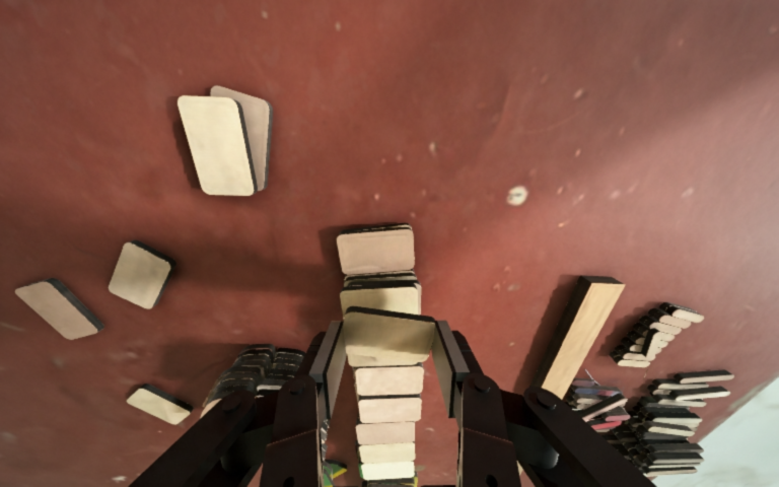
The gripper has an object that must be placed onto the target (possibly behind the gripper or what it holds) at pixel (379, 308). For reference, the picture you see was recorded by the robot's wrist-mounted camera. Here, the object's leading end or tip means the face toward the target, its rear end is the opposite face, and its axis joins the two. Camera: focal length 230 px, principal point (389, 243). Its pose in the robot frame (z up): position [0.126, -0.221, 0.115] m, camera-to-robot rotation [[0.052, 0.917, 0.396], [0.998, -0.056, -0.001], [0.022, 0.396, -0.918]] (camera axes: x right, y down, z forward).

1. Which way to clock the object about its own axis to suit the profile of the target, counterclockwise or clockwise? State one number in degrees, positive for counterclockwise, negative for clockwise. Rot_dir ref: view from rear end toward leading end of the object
13

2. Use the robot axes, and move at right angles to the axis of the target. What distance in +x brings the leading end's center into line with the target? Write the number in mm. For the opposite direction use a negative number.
1.4

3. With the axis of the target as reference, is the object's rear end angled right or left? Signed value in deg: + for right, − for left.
-1

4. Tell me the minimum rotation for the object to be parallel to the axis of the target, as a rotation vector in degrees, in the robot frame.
[-1, 0, 0]

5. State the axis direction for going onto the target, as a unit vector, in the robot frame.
[0.00, 0.00, -1.00]

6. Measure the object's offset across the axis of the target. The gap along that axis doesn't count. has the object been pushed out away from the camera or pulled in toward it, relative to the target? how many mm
pulled in toward the camera, 1.7 mm

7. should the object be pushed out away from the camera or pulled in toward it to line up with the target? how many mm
pushed out away from the camera, 1.7 mm

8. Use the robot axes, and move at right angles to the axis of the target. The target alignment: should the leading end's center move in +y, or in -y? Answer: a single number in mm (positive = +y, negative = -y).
-4.9

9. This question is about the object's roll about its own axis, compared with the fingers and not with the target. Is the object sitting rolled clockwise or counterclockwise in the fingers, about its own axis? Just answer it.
clockwise

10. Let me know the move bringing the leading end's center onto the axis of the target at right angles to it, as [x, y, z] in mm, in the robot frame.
[1.4, -4.9, 0.0]

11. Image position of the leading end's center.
(388, 331)

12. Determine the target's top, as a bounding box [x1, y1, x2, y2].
[338, 286, 418, 328]

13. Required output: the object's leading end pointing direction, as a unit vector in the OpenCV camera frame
[-0.01, -0.40, 0.92]

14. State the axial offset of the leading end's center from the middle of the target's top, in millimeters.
21.7

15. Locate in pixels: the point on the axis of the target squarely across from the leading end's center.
(379, 334)

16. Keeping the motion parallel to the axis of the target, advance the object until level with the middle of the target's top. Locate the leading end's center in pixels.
(387, 305)

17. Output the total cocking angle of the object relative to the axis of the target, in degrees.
1
